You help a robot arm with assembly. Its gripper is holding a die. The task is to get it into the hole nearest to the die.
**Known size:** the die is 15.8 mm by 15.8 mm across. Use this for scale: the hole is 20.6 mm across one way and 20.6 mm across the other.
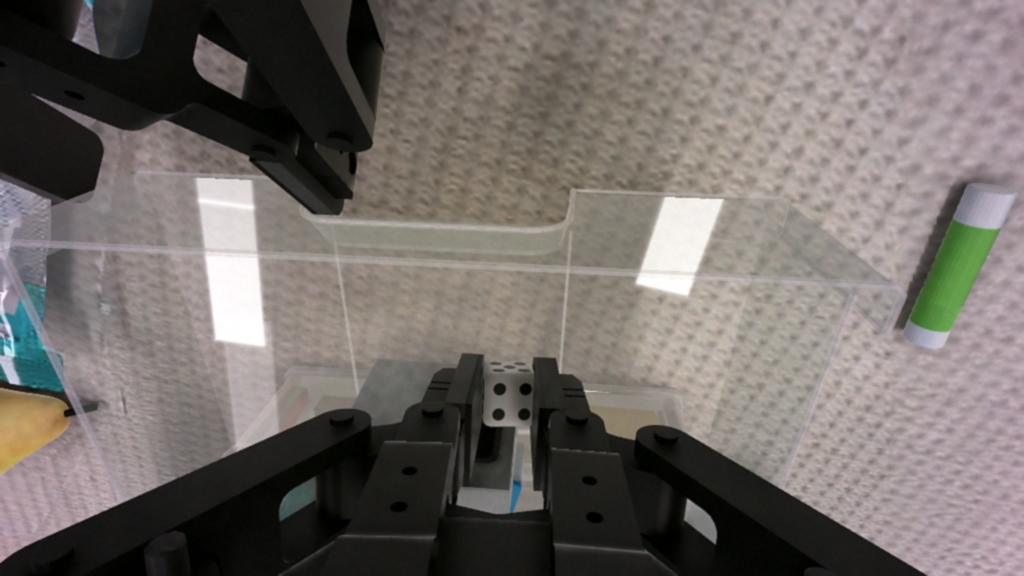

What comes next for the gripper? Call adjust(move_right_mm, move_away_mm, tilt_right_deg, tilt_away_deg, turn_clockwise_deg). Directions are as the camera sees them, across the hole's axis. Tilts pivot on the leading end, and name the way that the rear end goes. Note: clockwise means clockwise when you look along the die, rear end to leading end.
adjust(-13.5, 1.1, -2, -21, 12)
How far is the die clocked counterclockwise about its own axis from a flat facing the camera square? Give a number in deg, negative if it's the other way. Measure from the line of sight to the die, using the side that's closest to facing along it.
9
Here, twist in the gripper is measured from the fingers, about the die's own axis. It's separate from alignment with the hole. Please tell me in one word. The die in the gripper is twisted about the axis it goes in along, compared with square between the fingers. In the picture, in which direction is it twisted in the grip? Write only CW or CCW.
CCW
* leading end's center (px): [506, 418]
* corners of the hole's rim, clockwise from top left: [435, 405], [498, 410], [491, 458], [421, 453]
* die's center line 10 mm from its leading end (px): [508, 386]
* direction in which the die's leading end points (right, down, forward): [-0.05, 0.99, 0.12]
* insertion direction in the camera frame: [-0.03, 0.88, 0.47]
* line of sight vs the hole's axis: 47°
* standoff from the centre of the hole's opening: 5.7 mm
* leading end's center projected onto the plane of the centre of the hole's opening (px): [506, 432]
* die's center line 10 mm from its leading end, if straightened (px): [507, 392]
